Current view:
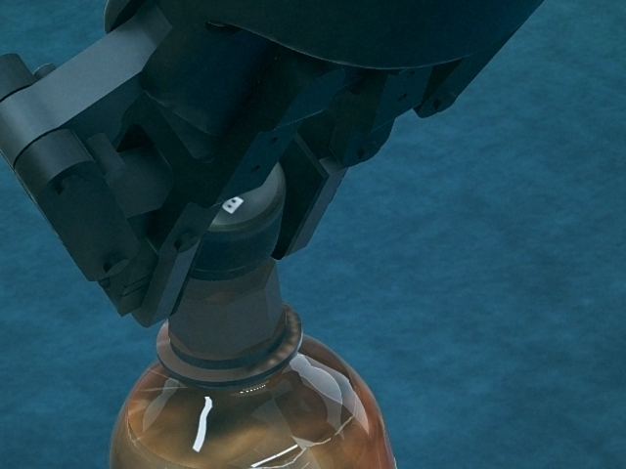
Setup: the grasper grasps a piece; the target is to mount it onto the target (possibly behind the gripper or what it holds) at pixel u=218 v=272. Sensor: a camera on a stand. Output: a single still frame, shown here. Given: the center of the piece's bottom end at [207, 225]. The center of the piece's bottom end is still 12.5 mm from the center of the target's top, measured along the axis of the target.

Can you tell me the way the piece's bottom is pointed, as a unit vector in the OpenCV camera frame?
[-0.15, 0.61, 0.78]

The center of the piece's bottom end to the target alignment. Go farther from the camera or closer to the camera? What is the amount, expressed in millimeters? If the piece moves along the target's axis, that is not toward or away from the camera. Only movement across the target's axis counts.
Farther, 0.2 mm

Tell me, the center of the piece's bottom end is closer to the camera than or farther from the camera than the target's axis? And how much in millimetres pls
Closer, 0.2 mm

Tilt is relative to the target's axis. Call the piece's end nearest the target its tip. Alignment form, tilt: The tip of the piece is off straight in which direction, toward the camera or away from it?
The tip is off straight by 19° away from the camera.

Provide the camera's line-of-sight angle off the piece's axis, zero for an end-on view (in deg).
39°

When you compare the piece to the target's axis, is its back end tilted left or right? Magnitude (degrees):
Right, 12°

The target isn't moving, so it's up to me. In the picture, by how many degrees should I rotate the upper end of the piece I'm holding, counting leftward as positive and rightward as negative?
12°

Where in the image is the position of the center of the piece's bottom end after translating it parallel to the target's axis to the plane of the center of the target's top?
[215, 272]

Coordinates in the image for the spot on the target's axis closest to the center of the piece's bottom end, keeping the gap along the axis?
[210, 224]

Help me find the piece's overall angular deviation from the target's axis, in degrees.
22°
